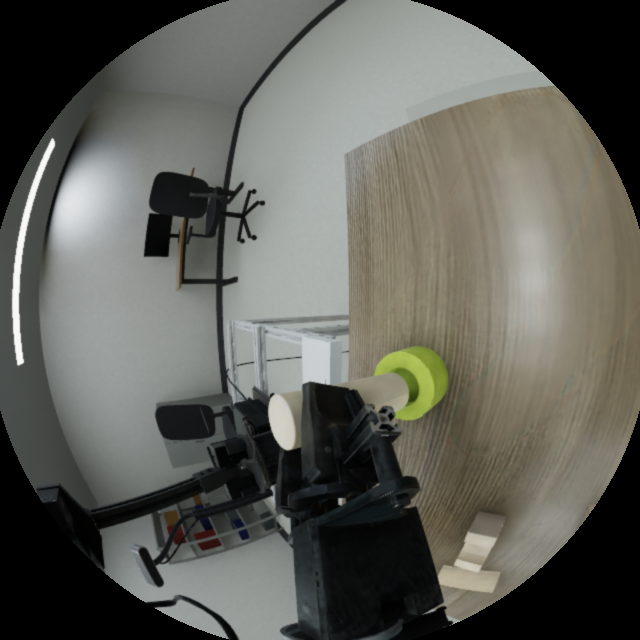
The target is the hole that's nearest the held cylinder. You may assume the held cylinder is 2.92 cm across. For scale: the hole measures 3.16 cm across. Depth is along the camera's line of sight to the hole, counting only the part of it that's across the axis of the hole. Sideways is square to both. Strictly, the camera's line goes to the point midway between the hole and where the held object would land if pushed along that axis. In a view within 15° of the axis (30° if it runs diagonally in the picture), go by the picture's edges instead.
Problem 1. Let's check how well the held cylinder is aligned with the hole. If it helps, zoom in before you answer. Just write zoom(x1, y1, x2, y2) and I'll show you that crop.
zoom(220, 310, 410, 500)
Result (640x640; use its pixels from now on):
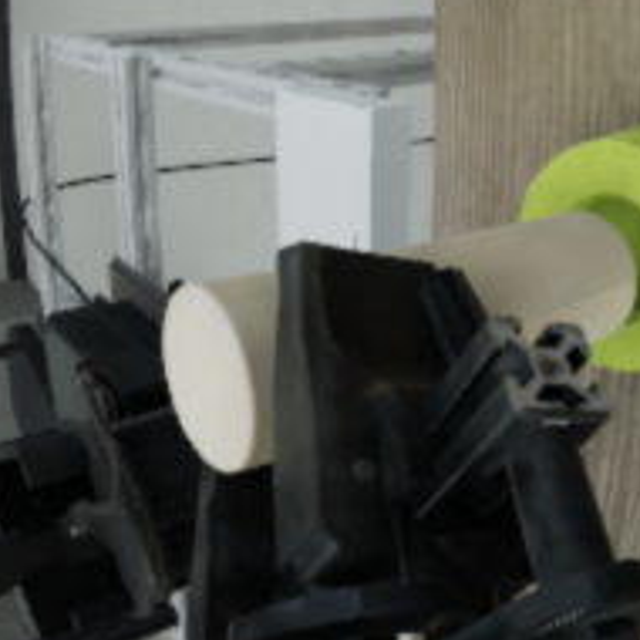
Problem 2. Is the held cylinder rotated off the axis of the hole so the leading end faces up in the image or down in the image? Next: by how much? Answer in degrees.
5° down
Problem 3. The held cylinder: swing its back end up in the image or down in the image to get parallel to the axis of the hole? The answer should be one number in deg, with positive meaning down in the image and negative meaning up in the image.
5
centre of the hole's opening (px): (610, 260)
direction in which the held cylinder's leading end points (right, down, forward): [0.81, 0.02, 0.59]
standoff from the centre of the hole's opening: 11 mm
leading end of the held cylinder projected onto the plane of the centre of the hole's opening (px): (609, 261)
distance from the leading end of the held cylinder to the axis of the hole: 0 mm
